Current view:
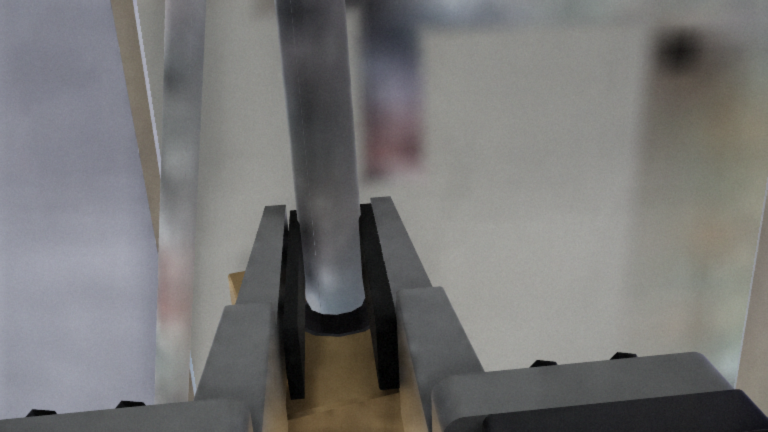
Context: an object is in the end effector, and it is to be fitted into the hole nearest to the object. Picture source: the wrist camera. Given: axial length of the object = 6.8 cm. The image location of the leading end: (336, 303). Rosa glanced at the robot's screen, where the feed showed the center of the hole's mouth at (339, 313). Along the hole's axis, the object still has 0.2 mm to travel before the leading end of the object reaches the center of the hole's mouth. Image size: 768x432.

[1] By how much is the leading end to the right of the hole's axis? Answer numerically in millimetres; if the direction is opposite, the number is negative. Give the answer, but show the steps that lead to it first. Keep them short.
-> Leading end at (336, 303), hole at (339, 313)
Gap along the axis ≈ 0.2 mm
Pushed straight in, it lands at (336, 304)
Its miss has a component of 1.7 px left
Scale that way ≈ 5.11 px/mm
Offset = 1.7 / 5.11 = 0.3 mm
Answer: -0.3

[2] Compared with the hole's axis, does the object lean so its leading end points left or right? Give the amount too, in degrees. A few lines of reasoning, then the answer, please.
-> Leading end at (336, 303)
50 mm back along its center line: (313, 46)
If it were straight, that would be at (315, 46)
The difference has a component of 1.9 px left
At about 5.76 px/mm, that's 1.9 / 5.76 = 0.3 mm
Its tail end leans asin(0.3 / 50) = 0° that way
Answer: 0 degrees

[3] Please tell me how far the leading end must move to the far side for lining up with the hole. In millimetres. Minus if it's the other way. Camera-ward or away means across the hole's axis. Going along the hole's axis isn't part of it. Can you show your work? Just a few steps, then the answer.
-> Leading end at (336, 303), hole at (339, 313)
Gap along the axis ≈ 0.2 mm
Pushed straight in, it lands at (336, 304)
Its miss has a component of 8.8 px to the far side
Scale that way ≈ 2.35 px/mm
Offset = 8.8 / 2.35 = 3.7 mm
Answer: -3.7
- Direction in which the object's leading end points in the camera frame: [0.06, 0.94, 0.34]
